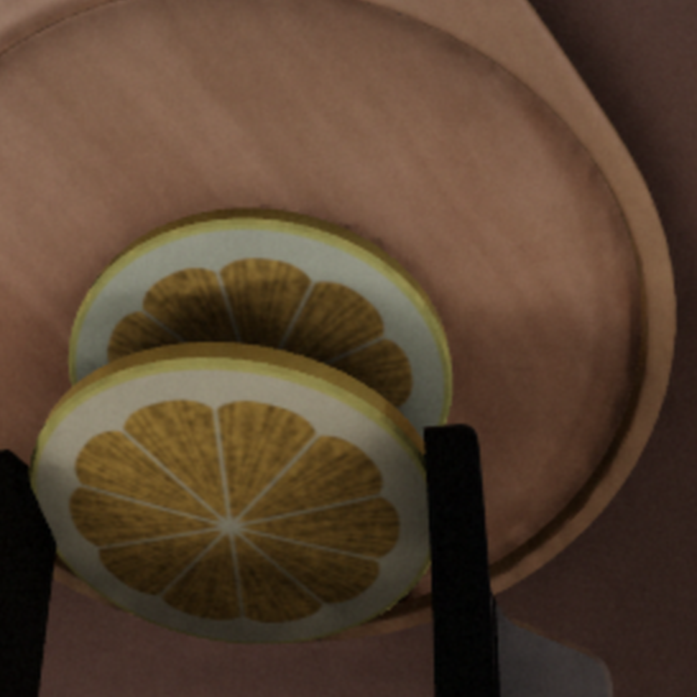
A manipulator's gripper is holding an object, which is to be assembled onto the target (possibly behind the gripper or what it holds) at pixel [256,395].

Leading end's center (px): (234, 505)
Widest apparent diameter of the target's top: 387 px
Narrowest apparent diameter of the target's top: 301 px
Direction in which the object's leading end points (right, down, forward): [0.16, -0.46, 0.88]
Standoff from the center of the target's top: 14.6 mm
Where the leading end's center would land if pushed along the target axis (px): (247, 438)

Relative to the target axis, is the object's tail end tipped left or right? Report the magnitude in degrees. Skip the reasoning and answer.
0 degrees

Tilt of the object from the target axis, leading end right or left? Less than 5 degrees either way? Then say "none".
none

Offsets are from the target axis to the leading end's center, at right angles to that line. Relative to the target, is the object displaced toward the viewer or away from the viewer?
Away from the viewer

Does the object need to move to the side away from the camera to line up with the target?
No

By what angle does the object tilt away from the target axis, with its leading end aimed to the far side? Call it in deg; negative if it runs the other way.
0
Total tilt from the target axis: 0 degrees
